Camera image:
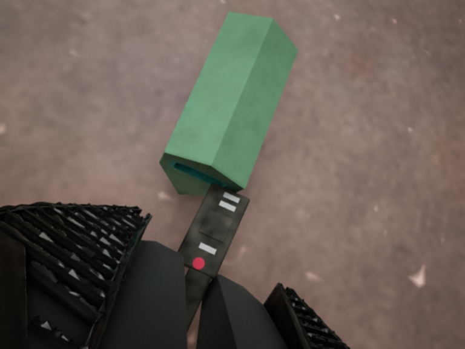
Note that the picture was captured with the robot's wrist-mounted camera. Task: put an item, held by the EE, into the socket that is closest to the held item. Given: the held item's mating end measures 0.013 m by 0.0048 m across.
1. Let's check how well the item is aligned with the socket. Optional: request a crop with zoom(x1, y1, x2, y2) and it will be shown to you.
zoom(100, 120, 320, 340)
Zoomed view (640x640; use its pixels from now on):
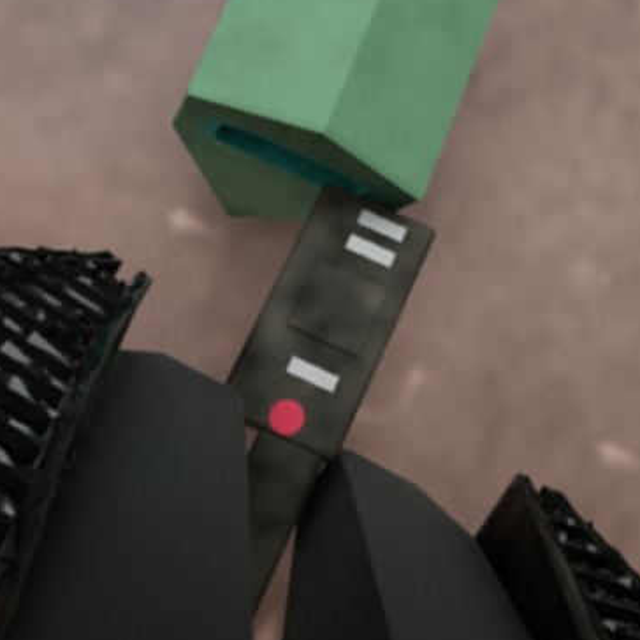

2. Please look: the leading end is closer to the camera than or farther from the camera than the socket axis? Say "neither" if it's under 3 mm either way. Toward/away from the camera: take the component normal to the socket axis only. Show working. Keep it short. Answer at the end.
Leading end at (380, 210), socket at (290, 161)
Gap along the axis ≈ 0.7 mm
Pushed straight in, it lands at (382, 204)
Its miss has a component of 4.5 px farther from the camera
Scale that way ≈ 2.32 px/mm
Offset = 4.5 / 2.32 = 1.9 mm
Answer: neither

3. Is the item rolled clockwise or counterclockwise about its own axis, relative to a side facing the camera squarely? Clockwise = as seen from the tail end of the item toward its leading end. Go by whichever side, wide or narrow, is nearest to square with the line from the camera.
counterclockwise

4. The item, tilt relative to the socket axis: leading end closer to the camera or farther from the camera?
farther

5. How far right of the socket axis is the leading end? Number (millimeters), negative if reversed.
10.7

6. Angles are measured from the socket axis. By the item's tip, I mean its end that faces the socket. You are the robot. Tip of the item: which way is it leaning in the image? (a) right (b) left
a

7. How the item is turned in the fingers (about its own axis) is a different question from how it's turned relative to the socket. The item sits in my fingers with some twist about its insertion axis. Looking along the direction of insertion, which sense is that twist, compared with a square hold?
Counterclockwise

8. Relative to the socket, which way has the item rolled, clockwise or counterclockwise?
counterclockwise

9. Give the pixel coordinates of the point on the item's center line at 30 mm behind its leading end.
(254, 475)

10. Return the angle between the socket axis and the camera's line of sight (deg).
76 degrees

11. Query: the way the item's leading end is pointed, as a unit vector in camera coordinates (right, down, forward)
[0.40, -0.83, 0.38]
